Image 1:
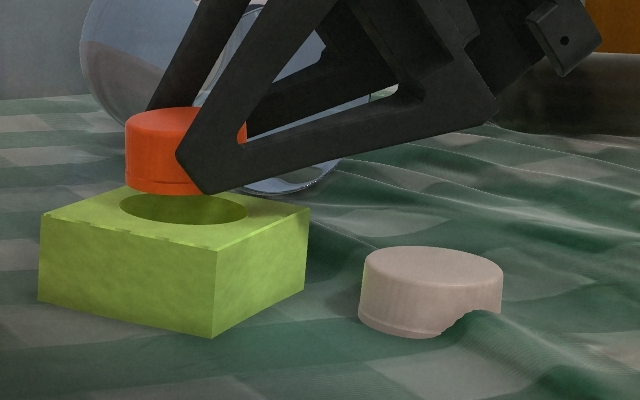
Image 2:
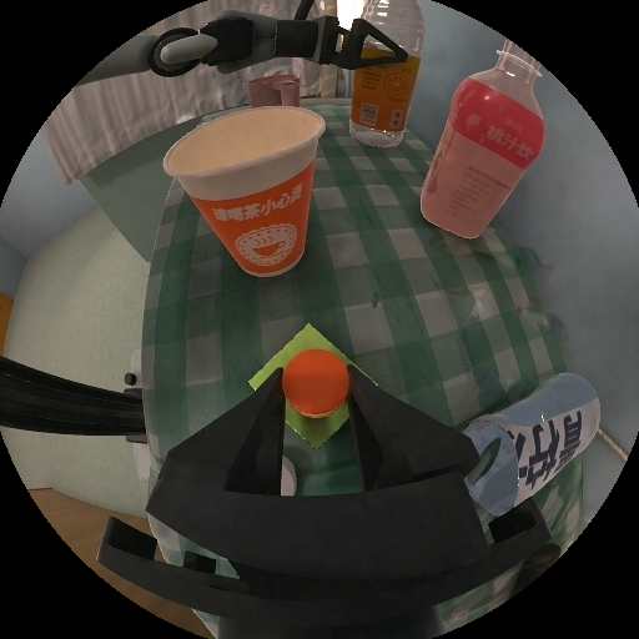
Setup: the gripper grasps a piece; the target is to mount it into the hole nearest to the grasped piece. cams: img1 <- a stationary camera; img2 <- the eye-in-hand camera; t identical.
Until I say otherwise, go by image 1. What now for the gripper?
Swing the piece's top 6 deg right, pivoting on its bottom. Then guide it straight in.
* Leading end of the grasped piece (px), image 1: (187, 178)
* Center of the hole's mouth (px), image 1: (184, 208)
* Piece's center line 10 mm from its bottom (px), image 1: (186, 142)
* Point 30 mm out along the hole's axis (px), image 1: (191, 98)
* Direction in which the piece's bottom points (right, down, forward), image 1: [0.01, 0.96, 0.27]
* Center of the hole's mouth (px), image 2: (316, 387)
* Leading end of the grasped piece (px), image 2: (315, 386)
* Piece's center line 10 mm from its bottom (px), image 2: (315, 382)
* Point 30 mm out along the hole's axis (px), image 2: (316, 381)
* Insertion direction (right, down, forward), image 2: [-0.01, 0.37, 0.93]
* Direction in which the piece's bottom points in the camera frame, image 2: [-0.01, 0.47, 0.88]
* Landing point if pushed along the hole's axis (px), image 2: (315, 388)
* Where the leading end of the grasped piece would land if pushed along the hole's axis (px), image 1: (185, 208)

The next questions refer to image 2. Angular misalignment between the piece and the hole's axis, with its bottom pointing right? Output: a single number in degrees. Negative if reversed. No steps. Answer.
0
